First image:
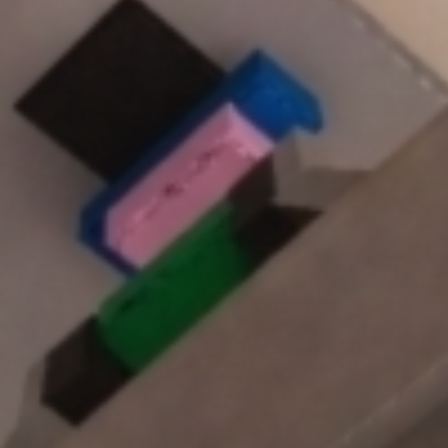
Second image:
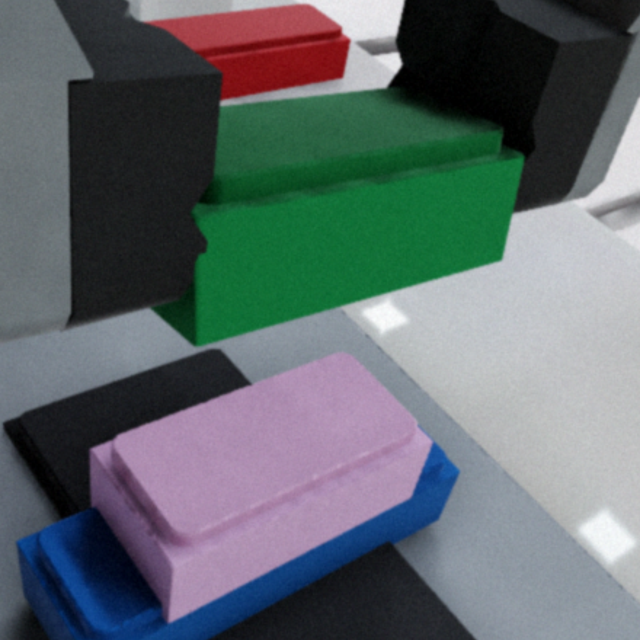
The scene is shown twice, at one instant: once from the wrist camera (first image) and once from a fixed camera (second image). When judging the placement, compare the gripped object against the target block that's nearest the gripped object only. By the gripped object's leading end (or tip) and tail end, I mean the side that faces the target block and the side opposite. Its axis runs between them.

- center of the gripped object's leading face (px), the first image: (205, 277)
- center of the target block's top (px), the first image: (200, 220)
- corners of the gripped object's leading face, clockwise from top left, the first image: (100, 303), (243, 178), (314, 249), (170, 370)
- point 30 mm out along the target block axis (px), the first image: (207, 331)
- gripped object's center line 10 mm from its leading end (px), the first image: (200, 306)
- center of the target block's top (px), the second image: (273, 431)
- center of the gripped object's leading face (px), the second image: (310, 260)
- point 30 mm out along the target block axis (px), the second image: (326, 165)
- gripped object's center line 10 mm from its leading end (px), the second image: (319, 143)
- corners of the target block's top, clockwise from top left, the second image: (103, 436), (347, 346), (427, 427), (179, 542)
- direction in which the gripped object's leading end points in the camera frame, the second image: [-0.10, 0.81, 0.58]
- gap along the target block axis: 20 mm
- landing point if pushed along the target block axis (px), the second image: (278, 415)
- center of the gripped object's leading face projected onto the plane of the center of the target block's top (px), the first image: (201, 208)

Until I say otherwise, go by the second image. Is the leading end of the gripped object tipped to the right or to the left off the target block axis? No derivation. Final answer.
right

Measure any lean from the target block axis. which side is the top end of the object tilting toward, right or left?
left

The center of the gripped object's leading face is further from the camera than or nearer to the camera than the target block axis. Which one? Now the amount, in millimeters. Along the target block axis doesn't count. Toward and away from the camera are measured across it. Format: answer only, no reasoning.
2 mm further

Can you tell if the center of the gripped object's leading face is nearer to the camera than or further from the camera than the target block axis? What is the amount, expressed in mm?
2 mm further

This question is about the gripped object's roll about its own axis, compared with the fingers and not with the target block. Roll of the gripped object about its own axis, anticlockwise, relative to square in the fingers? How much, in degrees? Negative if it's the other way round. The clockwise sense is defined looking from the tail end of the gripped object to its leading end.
-1.0

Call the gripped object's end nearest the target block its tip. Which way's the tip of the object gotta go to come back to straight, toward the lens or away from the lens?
Away

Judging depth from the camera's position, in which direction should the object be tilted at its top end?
Toward the camera's position

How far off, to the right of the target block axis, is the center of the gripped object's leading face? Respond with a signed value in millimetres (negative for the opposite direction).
0

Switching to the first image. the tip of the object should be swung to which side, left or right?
left

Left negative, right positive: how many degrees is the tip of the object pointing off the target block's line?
6.4°
